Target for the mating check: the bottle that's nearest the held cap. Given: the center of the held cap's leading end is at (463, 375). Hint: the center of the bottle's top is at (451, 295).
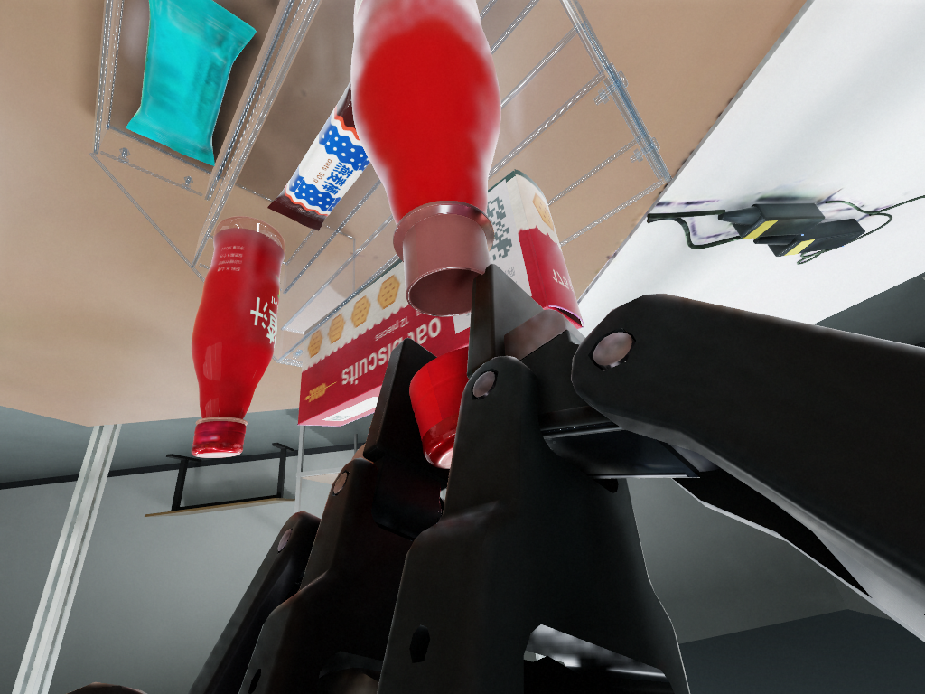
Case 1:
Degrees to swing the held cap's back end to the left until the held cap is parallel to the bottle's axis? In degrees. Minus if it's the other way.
10
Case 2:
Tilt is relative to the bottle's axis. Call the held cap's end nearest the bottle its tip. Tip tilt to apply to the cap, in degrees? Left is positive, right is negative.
-10°
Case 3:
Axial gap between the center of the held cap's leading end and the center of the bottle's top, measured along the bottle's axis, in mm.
21 mm
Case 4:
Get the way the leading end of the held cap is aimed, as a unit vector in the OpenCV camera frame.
[-0.28, -0.82, 0.50]
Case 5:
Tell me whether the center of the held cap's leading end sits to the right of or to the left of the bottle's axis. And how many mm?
Right, 1 mm
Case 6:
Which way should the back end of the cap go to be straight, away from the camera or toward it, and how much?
Away from the camera, 7 degrees.
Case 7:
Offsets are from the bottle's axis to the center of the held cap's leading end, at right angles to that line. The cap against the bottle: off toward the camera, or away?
away
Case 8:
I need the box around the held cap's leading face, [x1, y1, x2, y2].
[408, 343, 517, 402]
